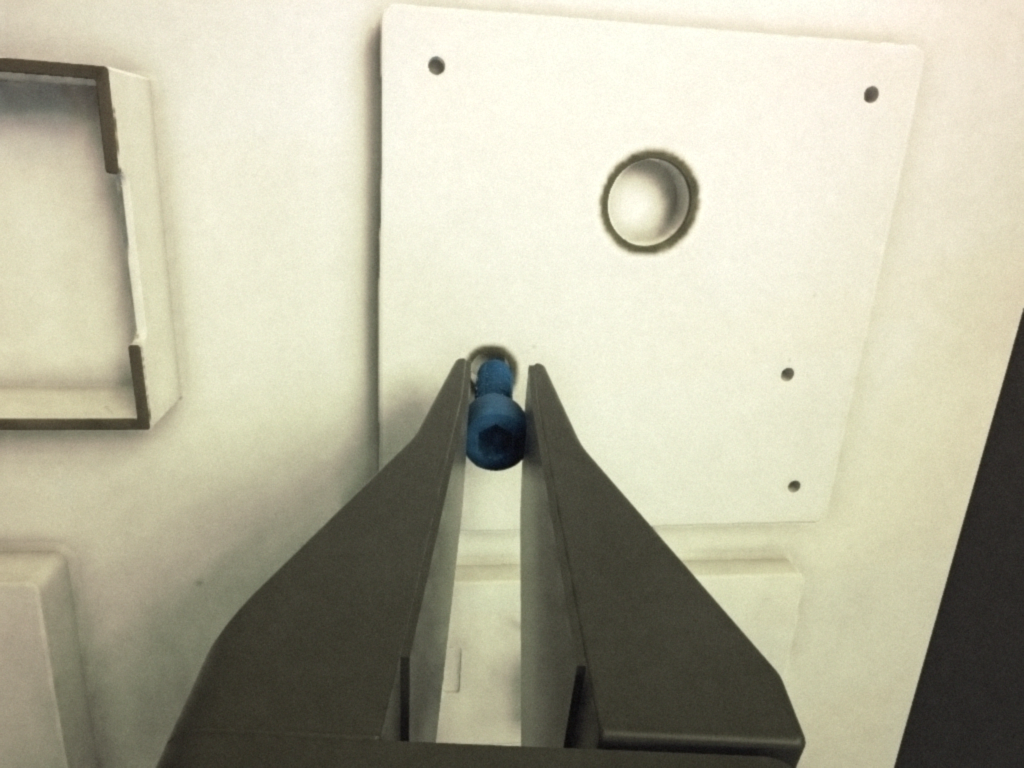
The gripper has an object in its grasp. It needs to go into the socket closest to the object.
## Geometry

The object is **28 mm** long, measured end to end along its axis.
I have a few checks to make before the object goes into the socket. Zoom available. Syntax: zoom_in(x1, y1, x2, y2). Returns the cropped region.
zoom_in(410, 300, 560, 450)
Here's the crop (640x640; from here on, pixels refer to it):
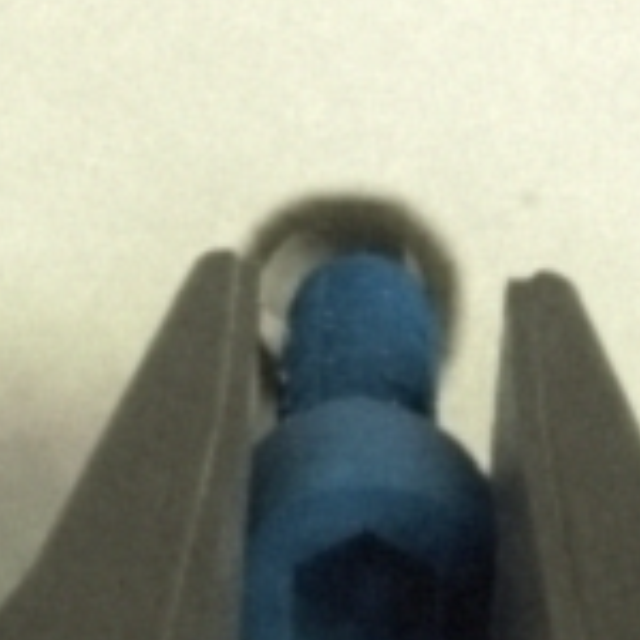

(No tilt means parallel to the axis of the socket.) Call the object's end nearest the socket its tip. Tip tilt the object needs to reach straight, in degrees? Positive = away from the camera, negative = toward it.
+6°

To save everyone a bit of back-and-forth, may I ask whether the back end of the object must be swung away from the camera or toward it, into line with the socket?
Toward

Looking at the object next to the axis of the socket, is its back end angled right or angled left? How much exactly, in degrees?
Left, 9 degrees

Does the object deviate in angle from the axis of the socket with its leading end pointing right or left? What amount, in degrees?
Right, 9 degrees

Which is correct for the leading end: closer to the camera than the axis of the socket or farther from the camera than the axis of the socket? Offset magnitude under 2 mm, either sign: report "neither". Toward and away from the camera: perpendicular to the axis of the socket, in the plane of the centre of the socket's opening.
neither
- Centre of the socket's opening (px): [344, 309]
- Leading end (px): [361, 324]
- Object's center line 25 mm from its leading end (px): [363, 579]
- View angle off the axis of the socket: 19 degrees
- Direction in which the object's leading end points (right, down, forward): [-0.02, -0.46, 0.89]
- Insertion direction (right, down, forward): [-0.14, -0.32, 0.94]
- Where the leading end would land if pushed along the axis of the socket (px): [358, 315]
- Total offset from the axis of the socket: 1 mm
